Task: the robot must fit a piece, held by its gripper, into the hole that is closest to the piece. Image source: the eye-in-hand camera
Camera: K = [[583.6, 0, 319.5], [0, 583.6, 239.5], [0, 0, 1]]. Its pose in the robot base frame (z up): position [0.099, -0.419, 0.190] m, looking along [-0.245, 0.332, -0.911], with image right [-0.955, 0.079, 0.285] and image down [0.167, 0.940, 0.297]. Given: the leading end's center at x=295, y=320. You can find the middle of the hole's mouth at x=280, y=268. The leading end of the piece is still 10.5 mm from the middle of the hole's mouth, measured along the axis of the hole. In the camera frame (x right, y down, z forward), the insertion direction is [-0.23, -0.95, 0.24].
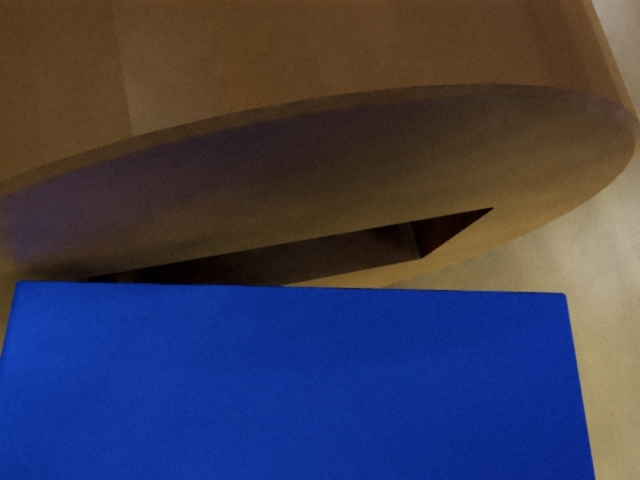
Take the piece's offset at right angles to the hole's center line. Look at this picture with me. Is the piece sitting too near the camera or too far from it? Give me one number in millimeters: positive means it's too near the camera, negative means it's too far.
+13.7 mm

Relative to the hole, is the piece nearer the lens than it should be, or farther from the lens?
Nearer

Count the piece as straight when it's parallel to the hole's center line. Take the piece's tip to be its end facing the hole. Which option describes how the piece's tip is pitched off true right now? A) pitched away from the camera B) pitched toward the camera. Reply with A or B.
A

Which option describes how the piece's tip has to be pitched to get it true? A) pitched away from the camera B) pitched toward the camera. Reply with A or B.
B

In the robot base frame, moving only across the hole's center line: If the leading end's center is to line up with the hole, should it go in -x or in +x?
-x

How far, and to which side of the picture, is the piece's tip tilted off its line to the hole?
13.3° to the right

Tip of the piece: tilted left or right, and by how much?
Right by 13.3°

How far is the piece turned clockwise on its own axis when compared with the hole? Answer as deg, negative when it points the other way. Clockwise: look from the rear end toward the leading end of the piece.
-6.9

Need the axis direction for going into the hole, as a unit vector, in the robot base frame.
[0.00, -0.83, -0.56]

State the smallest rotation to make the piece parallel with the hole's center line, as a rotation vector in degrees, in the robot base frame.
[-5, -8, 12]

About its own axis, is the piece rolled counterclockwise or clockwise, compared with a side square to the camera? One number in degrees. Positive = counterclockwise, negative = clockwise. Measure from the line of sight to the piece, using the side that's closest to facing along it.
-0.9

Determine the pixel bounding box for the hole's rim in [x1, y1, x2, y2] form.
[50, 206, 496, 321]

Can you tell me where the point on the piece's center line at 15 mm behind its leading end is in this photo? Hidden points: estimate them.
x=292, y=434

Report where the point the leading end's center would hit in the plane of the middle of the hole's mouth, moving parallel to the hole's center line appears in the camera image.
x=279, y=248

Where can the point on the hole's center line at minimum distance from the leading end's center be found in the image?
x=293, y=330

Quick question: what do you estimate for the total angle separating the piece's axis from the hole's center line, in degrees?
15.6 deg
